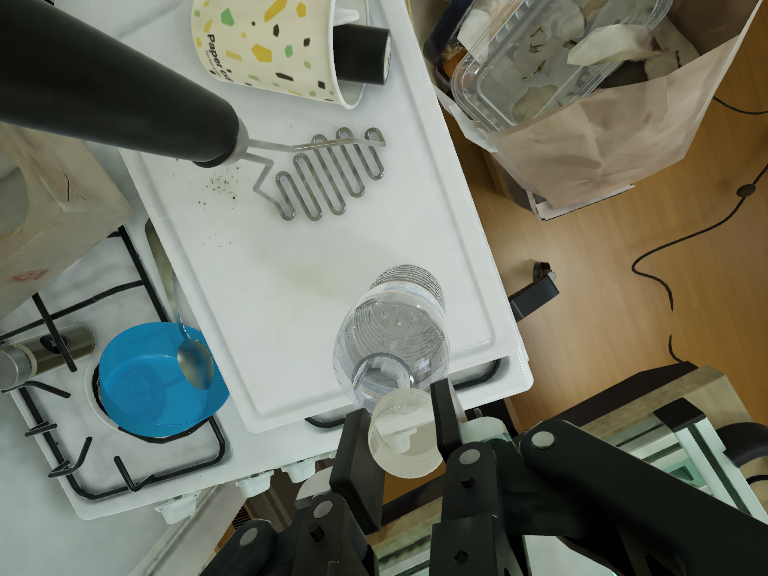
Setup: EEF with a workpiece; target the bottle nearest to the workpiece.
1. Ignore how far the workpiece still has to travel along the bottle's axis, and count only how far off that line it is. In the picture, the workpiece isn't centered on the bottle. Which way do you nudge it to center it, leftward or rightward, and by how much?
Leftward, 14 mm

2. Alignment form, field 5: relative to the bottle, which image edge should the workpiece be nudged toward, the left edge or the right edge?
Left edge

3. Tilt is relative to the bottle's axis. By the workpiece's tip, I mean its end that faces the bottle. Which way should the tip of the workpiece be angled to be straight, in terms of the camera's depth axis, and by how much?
Toward the camera, 4°
